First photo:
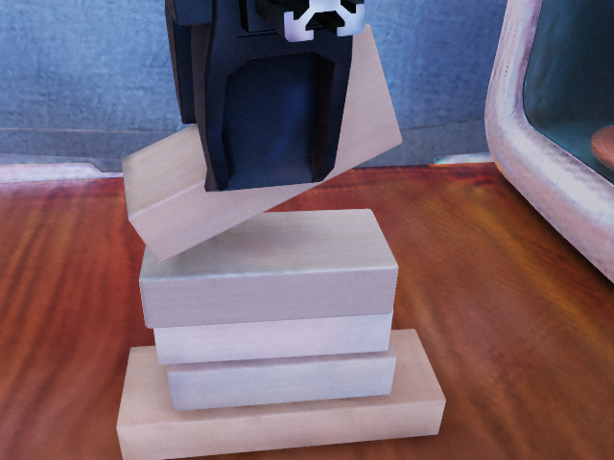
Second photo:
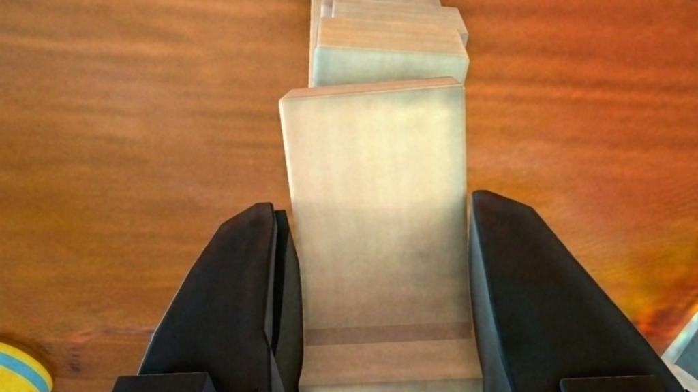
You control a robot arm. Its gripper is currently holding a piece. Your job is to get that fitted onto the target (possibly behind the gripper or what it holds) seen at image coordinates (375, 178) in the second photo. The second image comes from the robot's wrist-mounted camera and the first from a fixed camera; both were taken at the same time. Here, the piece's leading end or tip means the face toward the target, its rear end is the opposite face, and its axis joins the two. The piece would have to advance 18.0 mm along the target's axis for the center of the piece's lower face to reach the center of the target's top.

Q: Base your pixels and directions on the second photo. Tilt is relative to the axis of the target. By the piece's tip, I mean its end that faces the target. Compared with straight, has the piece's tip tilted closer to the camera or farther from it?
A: Farther from the camera.
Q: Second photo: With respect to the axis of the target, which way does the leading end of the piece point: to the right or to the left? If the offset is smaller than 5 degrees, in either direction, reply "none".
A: none
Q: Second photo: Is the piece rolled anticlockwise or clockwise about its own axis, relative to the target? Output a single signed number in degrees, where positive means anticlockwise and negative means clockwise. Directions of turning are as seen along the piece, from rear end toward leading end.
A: 10
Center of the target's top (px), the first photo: (268, 239)
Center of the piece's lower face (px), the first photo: (266, 174)
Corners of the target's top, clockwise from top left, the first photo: (149, 213), (372, 205), (401, 267), (136, 281)
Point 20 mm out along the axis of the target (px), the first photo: (268, 167)
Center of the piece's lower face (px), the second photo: (382, 234)
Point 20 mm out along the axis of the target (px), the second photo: (378, 242)
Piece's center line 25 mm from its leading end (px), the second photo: (383, 297)
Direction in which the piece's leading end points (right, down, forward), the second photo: [0.05, -0.32, 0.95]
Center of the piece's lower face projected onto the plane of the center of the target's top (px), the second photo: (378, 177)
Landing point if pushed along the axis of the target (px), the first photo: (266, 237)
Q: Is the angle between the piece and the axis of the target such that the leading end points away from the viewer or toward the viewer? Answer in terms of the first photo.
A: Away
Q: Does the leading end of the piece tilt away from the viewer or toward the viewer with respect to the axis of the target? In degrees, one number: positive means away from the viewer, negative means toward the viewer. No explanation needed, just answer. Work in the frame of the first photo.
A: 6
